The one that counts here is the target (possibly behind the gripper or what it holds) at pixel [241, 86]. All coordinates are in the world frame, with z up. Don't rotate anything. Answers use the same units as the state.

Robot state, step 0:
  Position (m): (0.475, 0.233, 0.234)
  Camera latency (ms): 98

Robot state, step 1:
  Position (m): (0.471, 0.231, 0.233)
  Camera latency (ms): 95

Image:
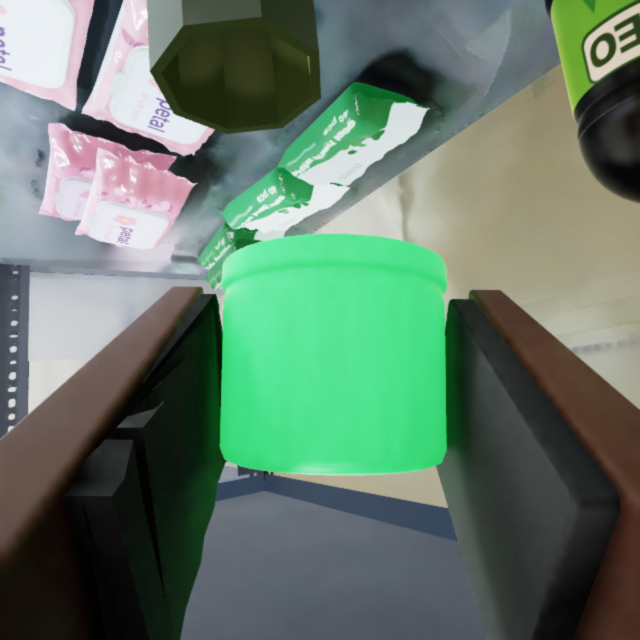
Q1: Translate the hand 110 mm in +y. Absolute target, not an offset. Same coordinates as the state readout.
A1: (0.471, 0.341, 0.233)

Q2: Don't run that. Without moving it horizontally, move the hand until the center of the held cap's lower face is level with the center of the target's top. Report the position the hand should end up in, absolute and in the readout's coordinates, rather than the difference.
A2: (0.471, 0.231, 0.204)

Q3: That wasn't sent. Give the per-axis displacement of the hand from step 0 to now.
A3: (-0.004, -0.002, -0.001)

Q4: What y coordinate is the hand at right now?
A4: 0.231 m
